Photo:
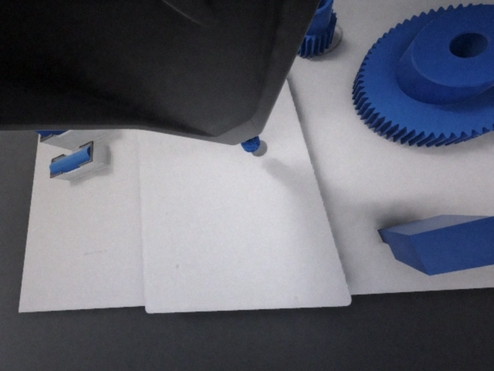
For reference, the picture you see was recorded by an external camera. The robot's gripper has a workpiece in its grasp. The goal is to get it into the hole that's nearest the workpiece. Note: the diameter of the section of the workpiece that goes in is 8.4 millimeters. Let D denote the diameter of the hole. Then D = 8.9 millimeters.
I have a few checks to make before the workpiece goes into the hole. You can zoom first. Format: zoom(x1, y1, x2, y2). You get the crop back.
zoom(220, 80, 320, 180)
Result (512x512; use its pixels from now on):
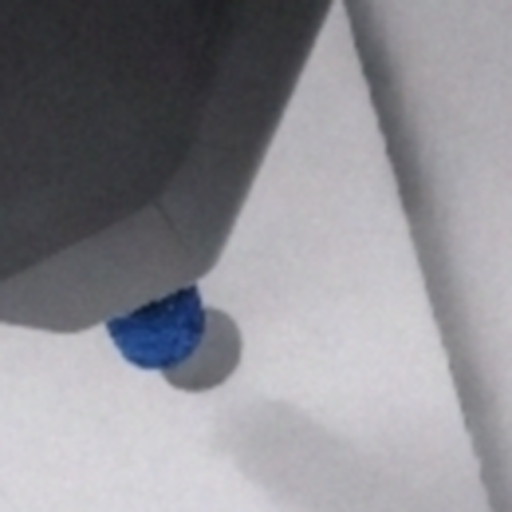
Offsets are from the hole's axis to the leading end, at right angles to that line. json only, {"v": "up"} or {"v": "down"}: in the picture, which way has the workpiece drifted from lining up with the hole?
{"v": "down"}
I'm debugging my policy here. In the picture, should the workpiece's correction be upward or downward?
Upward
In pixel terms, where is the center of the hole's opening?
(198, 348)
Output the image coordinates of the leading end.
(158, 326)
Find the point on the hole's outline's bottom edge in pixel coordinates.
(199, 391)
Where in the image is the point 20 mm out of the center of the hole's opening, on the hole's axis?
(142, 252)
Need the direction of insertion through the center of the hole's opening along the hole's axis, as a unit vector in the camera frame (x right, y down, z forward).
[0.30, 0.15, 0.94]
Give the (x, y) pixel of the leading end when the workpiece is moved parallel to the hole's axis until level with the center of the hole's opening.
(189, 373)
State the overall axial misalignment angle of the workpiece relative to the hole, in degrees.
7°
